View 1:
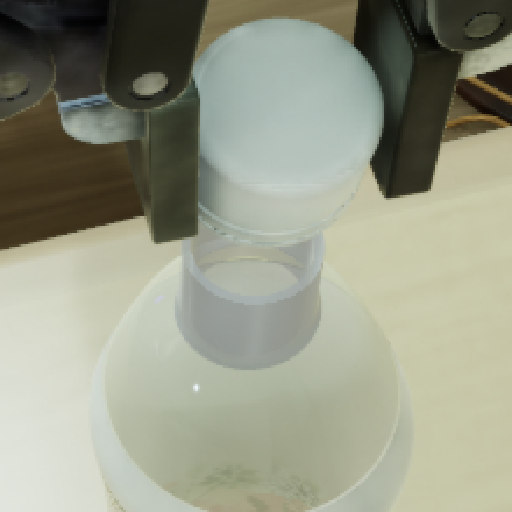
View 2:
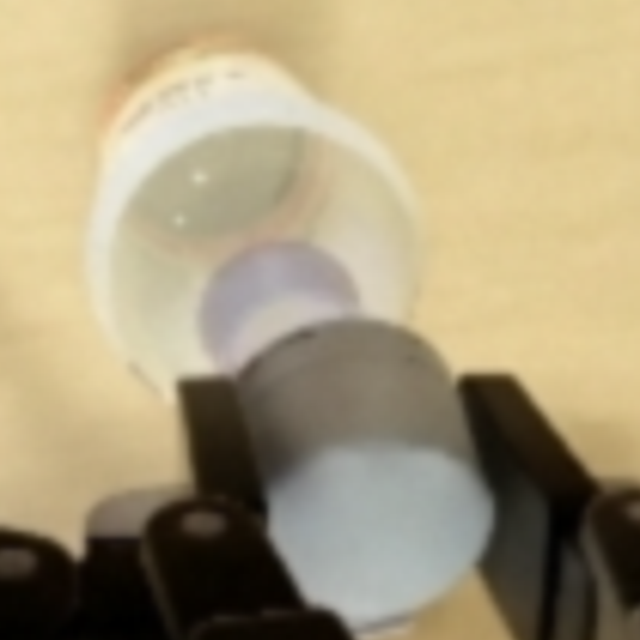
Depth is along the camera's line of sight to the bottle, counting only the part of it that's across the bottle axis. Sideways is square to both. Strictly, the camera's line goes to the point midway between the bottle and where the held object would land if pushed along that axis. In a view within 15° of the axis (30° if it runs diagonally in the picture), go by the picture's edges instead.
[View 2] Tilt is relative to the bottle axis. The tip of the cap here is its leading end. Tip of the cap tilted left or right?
Right

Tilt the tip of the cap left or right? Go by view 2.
Left

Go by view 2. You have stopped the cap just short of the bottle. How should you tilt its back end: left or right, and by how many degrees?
Right, 6°

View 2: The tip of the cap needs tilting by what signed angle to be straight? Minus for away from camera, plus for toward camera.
-14°

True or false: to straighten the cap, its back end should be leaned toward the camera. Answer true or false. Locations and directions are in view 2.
true

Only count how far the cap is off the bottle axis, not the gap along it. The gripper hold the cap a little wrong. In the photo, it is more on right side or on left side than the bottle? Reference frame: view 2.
Right side

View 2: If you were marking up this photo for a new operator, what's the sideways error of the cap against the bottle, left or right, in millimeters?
Right, 2 mm

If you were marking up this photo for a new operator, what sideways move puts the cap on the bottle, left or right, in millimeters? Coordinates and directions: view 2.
Left, 2 mm
